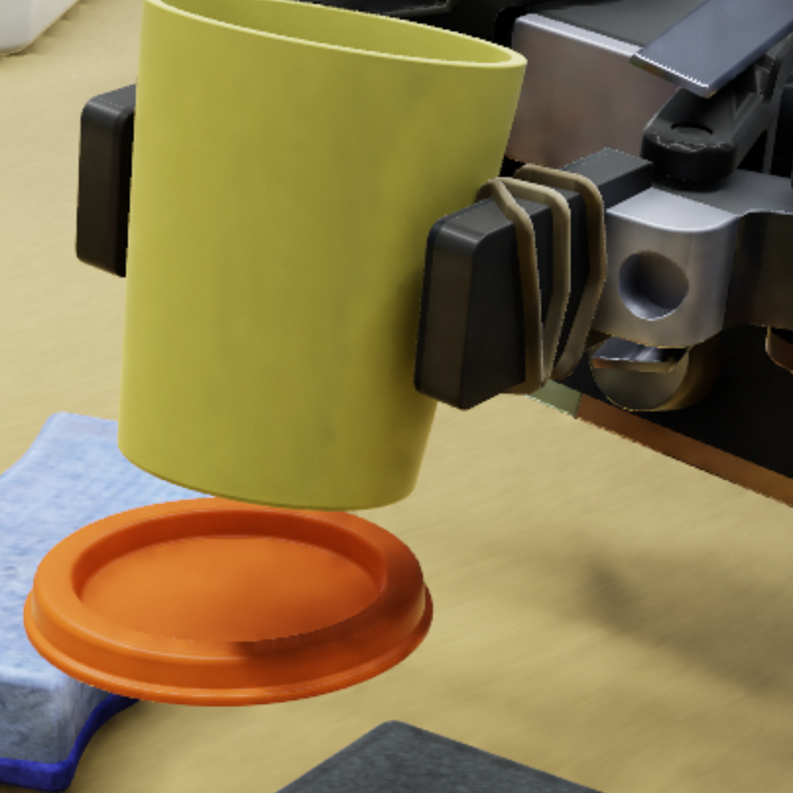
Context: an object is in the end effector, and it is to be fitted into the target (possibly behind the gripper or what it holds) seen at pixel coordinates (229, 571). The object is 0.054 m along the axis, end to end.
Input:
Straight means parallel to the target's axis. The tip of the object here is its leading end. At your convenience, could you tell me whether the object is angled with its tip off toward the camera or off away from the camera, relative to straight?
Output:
Toward
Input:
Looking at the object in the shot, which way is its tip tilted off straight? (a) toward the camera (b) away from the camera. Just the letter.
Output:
a
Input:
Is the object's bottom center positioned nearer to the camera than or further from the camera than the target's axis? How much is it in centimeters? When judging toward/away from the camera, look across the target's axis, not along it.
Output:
1.40 cm nearer
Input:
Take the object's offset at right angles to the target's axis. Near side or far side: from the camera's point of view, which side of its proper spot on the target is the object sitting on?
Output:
Near side
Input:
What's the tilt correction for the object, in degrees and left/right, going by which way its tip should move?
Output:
8.2° right
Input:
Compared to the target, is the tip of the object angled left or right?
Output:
Left.
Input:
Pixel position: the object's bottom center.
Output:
(266, 466)
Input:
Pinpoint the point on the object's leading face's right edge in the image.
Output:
(415, 487)
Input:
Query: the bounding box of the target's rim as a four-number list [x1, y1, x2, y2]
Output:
[74, 509, 384, 641]
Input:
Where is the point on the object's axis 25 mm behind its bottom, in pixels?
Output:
(298, 265)
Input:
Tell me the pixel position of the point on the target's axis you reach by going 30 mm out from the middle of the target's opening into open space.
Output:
(230, 351)
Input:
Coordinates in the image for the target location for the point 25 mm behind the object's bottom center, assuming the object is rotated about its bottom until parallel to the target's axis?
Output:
(268, 270)
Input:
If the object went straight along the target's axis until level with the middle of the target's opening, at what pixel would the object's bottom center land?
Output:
(265, 620)
